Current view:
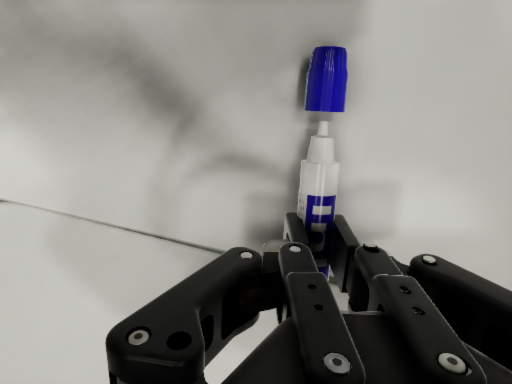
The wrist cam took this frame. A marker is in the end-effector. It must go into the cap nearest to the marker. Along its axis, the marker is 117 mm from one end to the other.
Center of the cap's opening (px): [324, 111]
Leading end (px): [323, 121]
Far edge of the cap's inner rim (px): [324, 111]
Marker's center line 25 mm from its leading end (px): [318, 175]
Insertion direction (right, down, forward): [0.05, -0.97, -0.24]
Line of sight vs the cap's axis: 90°
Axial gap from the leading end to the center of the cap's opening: 4.4 mm
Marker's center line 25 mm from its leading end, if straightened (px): [318, 175]
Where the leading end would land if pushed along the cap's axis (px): [324, 111]

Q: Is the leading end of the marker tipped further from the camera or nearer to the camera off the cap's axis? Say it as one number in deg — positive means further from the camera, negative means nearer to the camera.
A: 1

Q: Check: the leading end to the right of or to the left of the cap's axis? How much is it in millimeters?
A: Right, 0.3 mm

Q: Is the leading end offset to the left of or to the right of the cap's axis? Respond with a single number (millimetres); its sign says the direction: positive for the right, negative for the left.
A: 0.3
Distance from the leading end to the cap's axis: 2.5 mm
